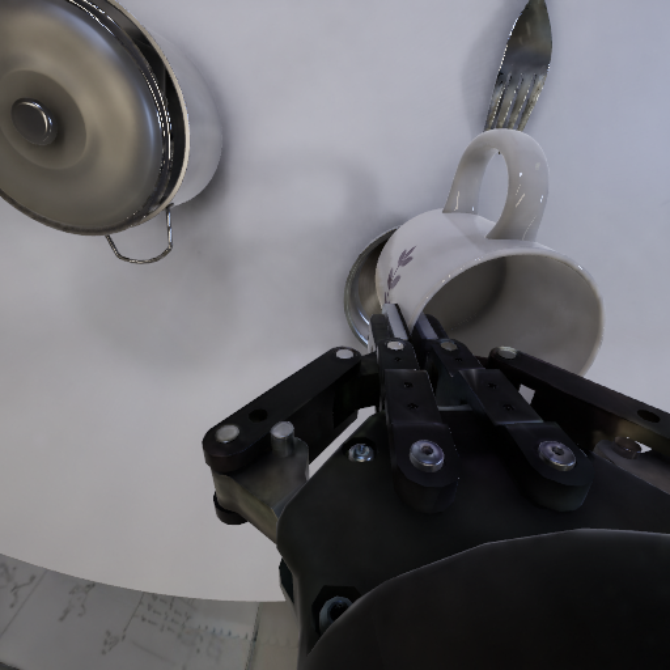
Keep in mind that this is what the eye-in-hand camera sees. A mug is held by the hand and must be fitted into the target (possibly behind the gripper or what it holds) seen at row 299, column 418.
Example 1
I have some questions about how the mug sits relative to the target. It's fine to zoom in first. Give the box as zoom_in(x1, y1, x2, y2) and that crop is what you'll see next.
zoom_in(300, 120, 600, 420)
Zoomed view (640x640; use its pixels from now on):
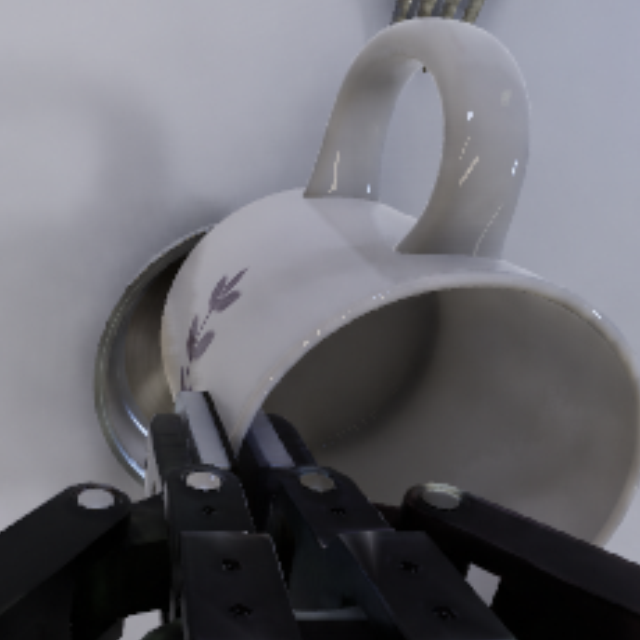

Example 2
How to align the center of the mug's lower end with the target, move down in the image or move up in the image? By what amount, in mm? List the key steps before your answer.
Leading end at (297, 331), target at (252, 381)
Gap along the axis ≈ 0.5 mm
Pushed straight in, it lands at (296, 330)
Its miss has a component of 51.4 px up in the image
Scale that way ≈ 3.15 px/mm
Offset = 51.4 / 3.15 = 16.3 mm
So: Down, 16.3 mm

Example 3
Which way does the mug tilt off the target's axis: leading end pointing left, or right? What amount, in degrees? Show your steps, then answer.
Leading end at (297, 331)
50 mm back along its center line: (351, 394)
If it were straight, that would be at (351, 395)
The difference has a component of 0.1 px left
At about 4.1 px/mm, that's 0.1 / 4.1 = 0.0 mm
Its tail end leans asin(0.0 / 50) = 0° that way
So: 0°
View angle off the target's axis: 25°
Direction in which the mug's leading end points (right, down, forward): [-0.01, -0.45, 0.89]
